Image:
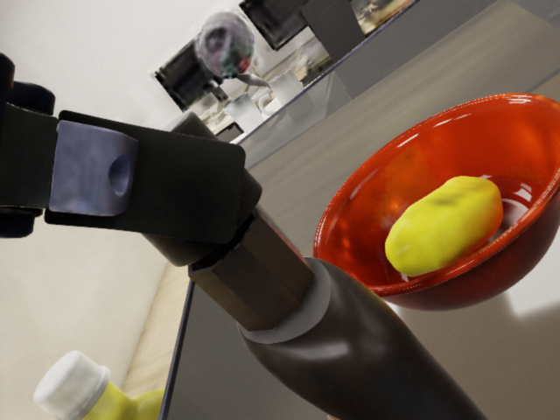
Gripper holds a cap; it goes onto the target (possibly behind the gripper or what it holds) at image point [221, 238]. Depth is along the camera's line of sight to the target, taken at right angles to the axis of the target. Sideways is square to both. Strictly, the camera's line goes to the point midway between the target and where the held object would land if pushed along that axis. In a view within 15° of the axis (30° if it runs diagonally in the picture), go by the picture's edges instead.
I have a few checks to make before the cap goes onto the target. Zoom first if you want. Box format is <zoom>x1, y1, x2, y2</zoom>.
<zoom>130, 170, 290, 330</zoom>
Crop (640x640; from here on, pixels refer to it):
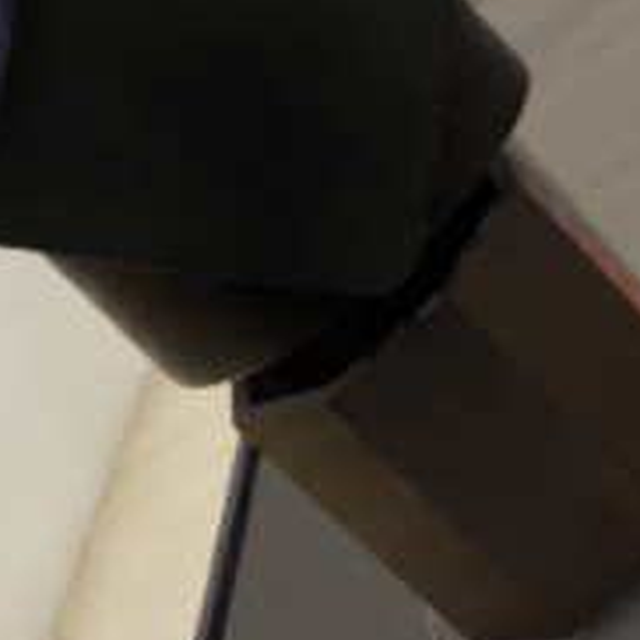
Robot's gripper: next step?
Move the cap 1.6 mm left and 2.7 mm closer to the camera. Then slide it straight on.
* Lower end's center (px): (350, 219)
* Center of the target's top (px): (368, 273)
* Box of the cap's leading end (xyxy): [170, 60, 534, 393]
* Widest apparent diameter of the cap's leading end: 475 px
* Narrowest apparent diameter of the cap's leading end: 131 px
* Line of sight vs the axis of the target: 71°
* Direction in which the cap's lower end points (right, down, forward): [0.61, 0.72, 0.34]
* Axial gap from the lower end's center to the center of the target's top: 2.6 mm
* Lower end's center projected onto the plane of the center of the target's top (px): (376, 246)
